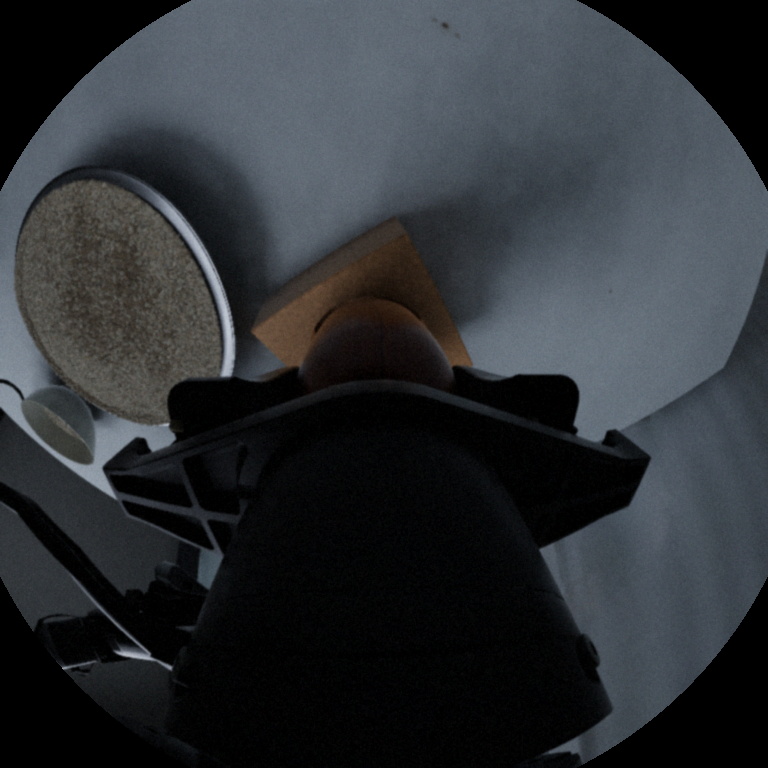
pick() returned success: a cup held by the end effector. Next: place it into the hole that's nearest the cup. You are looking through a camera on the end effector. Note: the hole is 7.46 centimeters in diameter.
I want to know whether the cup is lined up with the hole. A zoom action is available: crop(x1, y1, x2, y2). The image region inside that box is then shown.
crop(210, 210, 470, 470)
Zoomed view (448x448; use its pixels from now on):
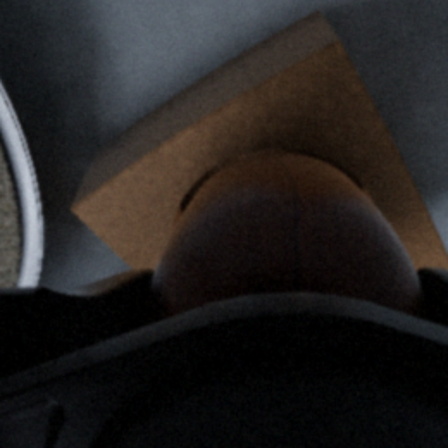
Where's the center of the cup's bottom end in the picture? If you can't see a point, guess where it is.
(277, 237)
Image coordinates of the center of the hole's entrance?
(276, 240)
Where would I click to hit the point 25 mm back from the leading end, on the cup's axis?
(281, 282)
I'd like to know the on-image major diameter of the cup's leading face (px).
187 px
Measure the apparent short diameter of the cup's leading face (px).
157 px
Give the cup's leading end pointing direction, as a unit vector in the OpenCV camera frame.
[-0.08, -0.64, 0.76]
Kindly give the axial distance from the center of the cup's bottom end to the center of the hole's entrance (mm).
8 mm
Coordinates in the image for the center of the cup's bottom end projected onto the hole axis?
(277, 255)
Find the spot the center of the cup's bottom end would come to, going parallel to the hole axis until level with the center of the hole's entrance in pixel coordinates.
(276, 222)
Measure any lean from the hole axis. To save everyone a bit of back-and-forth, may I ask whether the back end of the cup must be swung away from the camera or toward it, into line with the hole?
Away
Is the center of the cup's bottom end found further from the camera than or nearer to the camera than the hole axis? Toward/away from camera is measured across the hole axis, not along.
nearer
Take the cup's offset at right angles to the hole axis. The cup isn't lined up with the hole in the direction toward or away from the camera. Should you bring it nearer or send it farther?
Farther
